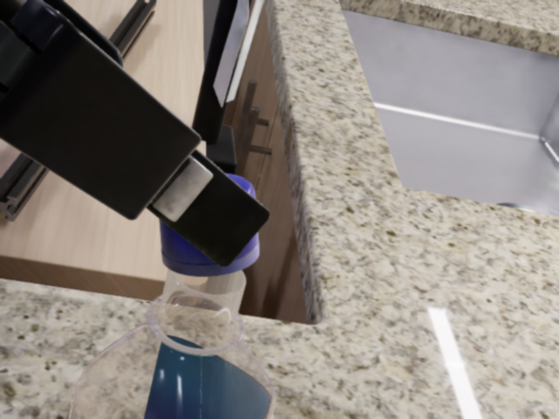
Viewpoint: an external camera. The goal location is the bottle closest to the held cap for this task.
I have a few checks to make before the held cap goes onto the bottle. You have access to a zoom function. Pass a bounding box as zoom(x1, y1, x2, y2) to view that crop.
zoom(110, 180, 290, 360)
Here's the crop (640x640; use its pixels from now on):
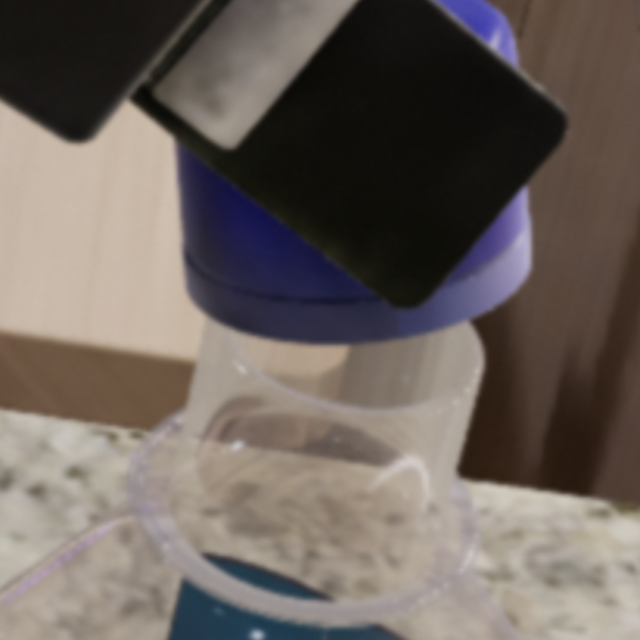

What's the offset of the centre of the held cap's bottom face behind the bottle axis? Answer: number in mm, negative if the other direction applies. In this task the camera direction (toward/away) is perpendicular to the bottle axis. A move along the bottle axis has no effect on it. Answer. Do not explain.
0.1

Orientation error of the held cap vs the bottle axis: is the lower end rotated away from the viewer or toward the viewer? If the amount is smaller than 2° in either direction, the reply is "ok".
Toward

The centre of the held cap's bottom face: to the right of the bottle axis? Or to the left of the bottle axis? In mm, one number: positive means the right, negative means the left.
-0.3

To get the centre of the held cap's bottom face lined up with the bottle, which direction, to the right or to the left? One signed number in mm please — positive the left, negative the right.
-0.3

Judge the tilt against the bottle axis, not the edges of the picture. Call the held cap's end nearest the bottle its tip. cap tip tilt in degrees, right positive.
16

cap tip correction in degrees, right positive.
-16
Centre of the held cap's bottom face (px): (359, 270)
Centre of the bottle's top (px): (346, 335)
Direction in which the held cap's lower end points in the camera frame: [0.04, 0.93, 0.37]
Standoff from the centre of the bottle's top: 6.9 mm
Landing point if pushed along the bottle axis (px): (343, 333)
